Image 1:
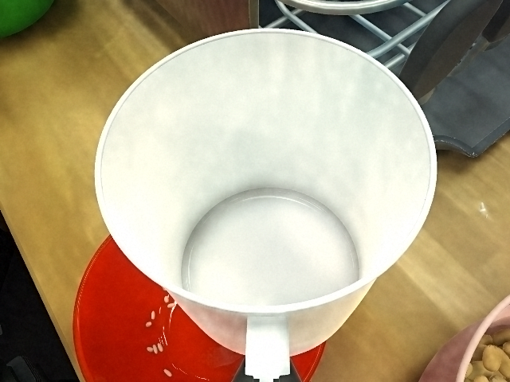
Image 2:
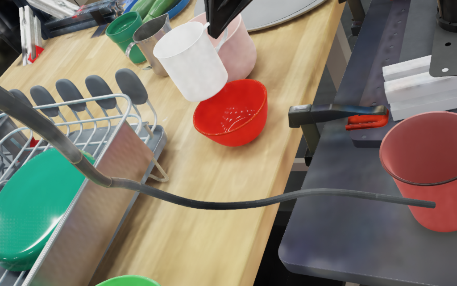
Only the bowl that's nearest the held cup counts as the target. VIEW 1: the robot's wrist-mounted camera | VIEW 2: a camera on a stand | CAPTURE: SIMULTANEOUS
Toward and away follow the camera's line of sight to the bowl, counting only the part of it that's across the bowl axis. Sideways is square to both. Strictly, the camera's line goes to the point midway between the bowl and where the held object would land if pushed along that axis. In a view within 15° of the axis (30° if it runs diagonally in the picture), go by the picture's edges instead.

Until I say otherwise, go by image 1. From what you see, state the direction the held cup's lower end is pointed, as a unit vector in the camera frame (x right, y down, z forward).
[0.05, 0.49, 0.87]
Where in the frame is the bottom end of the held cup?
(269, 266)
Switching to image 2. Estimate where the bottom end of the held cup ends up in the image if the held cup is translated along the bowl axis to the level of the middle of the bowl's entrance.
(215, 100)
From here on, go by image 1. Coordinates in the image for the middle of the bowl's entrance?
(200, 300)
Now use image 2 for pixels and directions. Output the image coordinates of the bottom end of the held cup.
(206, 86)
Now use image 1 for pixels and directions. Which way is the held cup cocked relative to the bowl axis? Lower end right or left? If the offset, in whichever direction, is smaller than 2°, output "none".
none
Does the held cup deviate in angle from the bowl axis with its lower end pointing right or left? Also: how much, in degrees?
left, 1°
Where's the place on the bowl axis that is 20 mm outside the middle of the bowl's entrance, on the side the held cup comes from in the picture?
(191, 287)
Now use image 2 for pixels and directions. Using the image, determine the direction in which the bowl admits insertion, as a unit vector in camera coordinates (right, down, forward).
[0.42, 0.67, 0.62]
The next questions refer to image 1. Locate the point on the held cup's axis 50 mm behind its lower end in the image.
(266, 206)
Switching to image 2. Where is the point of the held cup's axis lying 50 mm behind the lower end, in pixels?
(189, 57)
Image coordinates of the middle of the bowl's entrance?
(229, 105)
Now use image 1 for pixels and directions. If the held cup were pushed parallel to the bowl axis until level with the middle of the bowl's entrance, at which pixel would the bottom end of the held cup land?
(271, 287)
